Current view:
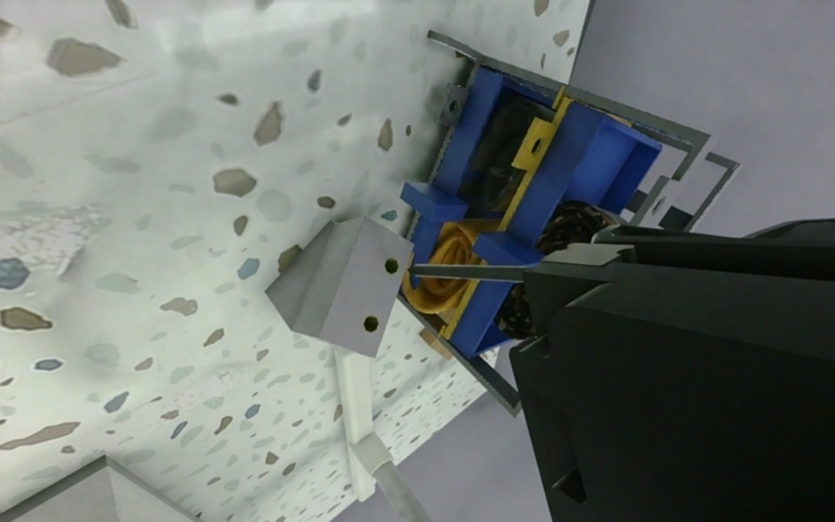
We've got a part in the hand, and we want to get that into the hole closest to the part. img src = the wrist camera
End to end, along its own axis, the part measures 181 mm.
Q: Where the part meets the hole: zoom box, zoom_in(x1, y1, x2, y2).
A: zoom_in(350, 230, 450, 330)
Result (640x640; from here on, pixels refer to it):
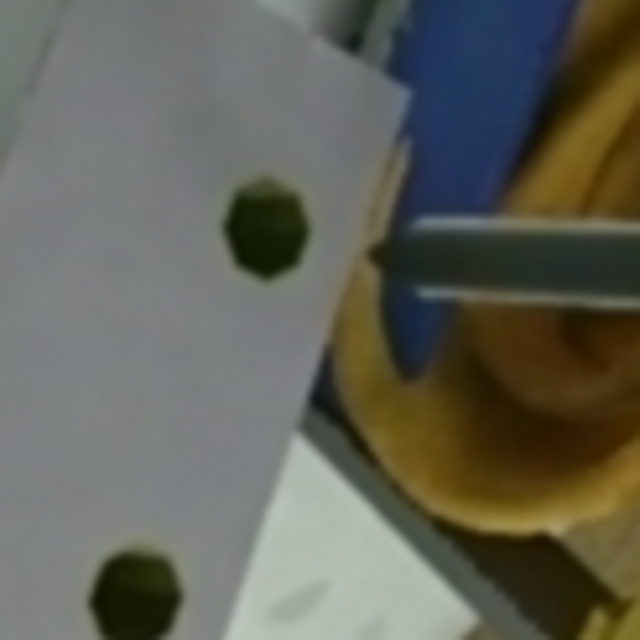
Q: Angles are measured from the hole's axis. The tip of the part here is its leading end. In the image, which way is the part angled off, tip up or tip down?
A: Tip up
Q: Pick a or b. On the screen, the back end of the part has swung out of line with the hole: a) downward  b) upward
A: a
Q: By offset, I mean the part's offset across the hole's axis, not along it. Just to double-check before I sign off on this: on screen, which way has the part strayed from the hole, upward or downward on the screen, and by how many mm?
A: Downward, 3.0 mm
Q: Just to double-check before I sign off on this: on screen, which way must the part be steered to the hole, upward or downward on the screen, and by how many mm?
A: Upward, 3.0 mm
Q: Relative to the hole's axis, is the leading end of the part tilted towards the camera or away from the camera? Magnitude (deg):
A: Towards, 1°
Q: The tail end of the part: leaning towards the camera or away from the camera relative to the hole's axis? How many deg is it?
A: Away, 1°
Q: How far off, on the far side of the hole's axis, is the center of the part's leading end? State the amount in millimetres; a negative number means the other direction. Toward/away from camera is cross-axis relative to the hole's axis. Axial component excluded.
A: 2.8
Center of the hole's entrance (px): (267, 229)
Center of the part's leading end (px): (373, 255)
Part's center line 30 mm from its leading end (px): (601, 263)
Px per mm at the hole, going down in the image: 10.9
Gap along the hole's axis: 12.6 mm
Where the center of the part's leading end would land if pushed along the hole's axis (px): (294, 259)
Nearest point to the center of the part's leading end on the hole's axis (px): (345, 223)
